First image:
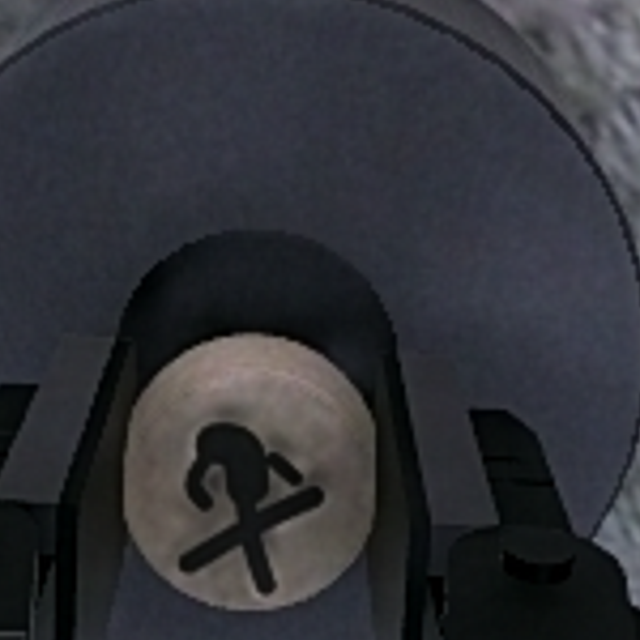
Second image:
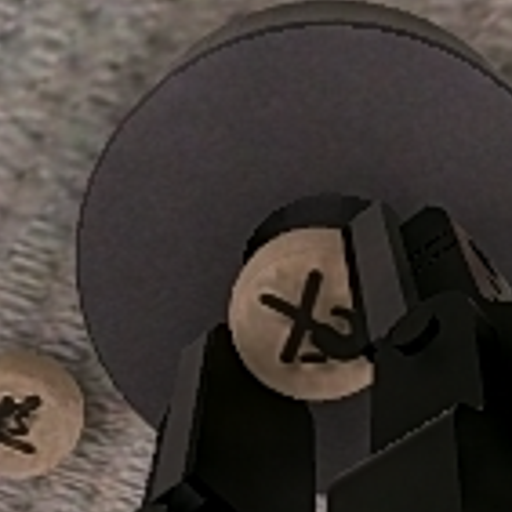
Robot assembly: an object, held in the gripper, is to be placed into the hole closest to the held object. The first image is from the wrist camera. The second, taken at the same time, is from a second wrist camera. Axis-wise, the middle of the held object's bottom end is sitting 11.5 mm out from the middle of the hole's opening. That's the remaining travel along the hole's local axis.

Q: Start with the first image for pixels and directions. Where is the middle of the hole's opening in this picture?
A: x=255, y=362

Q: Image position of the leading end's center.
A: x=252, y=445

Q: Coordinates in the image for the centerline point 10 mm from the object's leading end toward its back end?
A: x=249, y=492

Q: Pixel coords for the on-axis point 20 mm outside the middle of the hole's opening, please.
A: x=246, y=458

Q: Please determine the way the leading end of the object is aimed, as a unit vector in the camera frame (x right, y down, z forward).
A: [0.02, -0.14, 0.99]

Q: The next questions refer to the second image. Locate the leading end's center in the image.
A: x=316, y=297

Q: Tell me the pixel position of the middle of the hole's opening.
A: x=331, y=282

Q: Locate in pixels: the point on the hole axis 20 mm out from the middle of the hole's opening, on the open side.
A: x=331, y=335

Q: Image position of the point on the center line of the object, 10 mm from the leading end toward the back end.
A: x=318, y=329

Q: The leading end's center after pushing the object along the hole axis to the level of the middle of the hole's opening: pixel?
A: x=317, y=269

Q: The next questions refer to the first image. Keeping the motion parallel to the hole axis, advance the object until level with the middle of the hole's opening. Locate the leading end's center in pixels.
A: x=257, y=391

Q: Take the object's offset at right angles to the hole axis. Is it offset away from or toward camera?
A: Away

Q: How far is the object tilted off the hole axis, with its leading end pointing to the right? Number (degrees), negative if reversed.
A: -1

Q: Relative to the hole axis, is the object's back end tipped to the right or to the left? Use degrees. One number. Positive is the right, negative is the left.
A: 1

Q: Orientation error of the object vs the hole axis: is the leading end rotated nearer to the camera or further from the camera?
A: Further

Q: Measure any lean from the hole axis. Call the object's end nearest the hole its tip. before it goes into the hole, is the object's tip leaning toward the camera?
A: no

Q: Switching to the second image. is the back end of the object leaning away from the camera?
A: yes
